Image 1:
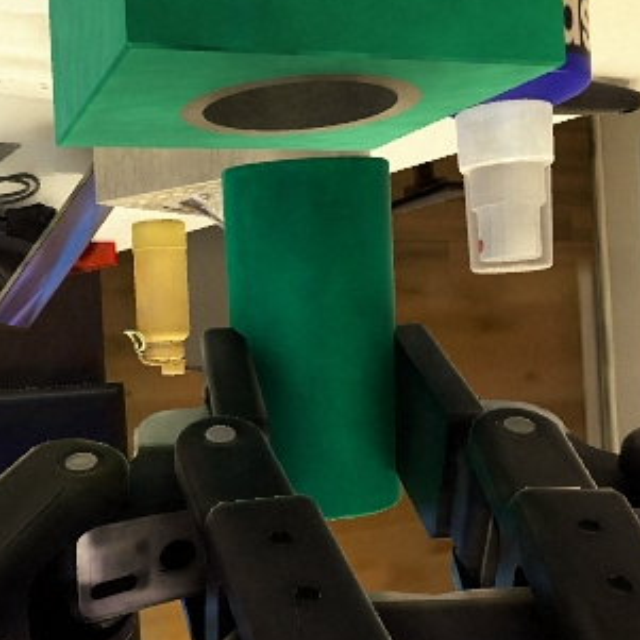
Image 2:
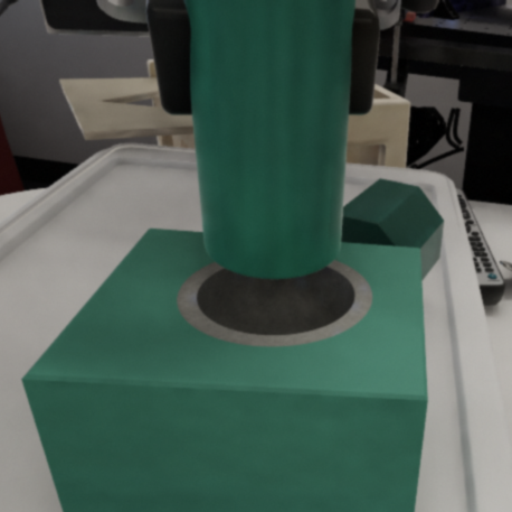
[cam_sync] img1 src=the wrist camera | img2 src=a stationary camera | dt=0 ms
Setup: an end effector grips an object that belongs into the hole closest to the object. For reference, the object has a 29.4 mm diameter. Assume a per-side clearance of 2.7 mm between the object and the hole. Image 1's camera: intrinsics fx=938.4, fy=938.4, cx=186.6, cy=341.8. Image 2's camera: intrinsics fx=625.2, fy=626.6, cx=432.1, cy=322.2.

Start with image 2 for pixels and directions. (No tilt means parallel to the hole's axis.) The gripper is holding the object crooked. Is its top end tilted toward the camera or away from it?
toward

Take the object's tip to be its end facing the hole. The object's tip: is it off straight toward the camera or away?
Away, by 6°.

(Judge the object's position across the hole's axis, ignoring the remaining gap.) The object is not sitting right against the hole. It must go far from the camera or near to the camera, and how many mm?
Near to the camera, by 3.2 mm.

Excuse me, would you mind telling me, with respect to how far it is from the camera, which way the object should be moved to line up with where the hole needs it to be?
Nearer the camera
